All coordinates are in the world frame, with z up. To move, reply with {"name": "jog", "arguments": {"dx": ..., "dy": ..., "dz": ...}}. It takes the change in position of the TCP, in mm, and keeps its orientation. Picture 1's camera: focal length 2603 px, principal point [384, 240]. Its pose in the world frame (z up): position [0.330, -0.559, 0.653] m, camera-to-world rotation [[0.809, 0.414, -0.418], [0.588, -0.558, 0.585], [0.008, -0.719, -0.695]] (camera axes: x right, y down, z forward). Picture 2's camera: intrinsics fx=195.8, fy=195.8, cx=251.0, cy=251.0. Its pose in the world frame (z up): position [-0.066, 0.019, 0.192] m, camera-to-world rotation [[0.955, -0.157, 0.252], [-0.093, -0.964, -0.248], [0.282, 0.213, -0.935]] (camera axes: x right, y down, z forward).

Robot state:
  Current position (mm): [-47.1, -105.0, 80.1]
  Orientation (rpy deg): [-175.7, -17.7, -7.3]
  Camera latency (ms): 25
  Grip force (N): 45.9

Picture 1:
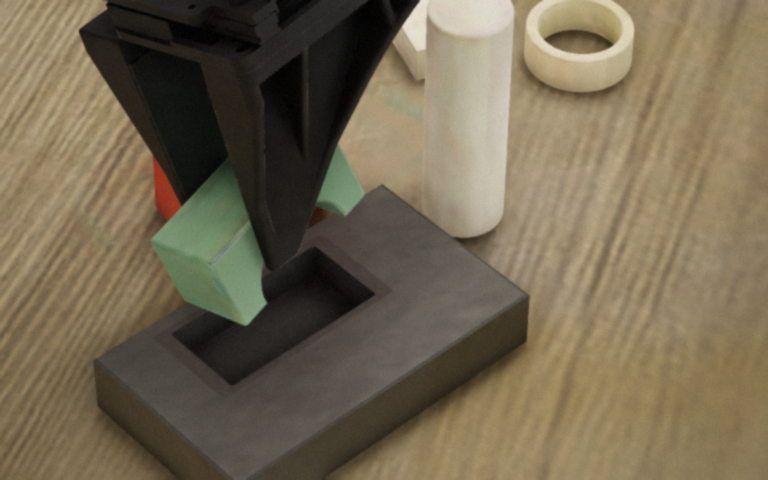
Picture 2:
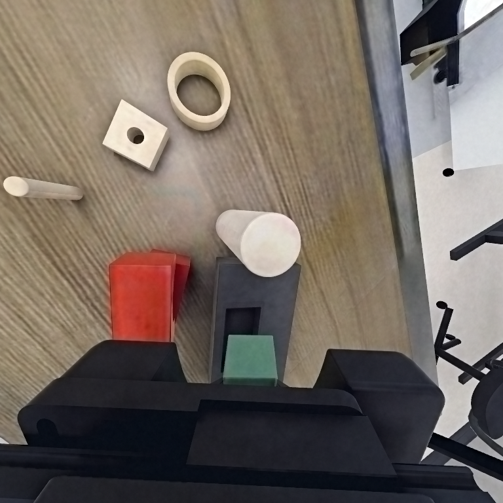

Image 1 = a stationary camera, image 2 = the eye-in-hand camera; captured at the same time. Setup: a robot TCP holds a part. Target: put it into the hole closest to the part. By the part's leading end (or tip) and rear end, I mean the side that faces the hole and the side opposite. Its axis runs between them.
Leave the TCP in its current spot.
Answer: {"name": "jog", "arguments": {"dx": 0.0, "dy": 0.0, "dz": 0.0}}
